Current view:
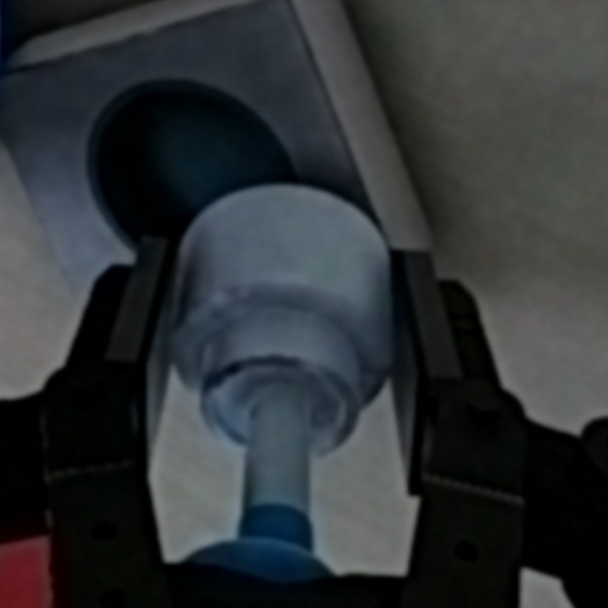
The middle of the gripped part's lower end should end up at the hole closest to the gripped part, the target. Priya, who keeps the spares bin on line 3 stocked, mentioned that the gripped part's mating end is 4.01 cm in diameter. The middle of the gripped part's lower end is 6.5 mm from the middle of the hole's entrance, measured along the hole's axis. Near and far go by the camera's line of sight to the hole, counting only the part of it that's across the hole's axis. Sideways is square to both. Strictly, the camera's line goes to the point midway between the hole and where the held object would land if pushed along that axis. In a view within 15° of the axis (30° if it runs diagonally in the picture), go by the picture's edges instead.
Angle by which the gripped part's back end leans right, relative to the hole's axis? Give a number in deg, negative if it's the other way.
+18.0
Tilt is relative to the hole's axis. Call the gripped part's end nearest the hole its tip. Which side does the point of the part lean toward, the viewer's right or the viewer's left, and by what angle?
The viewer's left, 18.0°
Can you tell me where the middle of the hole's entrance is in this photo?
(189,184)
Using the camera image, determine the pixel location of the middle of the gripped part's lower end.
(283,266)
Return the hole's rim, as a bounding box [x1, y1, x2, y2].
[96, 89, 287, 274]
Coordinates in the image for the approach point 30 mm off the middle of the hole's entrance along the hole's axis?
(125,270)
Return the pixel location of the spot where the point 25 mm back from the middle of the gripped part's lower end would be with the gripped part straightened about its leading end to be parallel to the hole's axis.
(241,351)
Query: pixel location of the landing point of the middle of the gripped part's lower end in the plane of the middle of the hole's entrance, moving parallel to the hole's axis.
(293,247)
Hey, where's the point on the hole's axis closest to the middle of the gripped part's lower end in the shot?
(176,200)
